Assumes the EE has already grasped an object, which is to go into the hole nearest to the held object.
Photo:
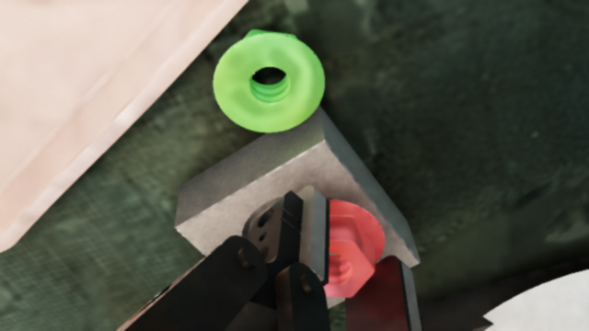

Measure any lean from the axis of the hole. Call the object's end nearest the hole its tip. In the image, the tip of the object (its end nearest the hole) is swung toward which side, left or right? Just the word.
right
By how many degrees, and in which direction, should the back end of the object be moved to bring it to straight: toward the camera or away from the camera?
1.6°, away from the camera
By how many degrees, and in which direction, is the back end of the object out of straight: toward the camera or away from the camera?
1.6°, toward the camera
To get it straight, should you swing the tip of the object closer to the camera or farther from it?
closer
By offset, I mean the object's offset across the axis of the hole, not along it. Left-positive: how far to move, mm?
10 mm
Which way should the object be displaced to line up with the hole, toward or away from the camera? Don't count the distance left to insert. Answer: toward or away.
away
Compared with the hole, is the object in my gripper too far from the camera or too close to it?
It's too close to the camera.
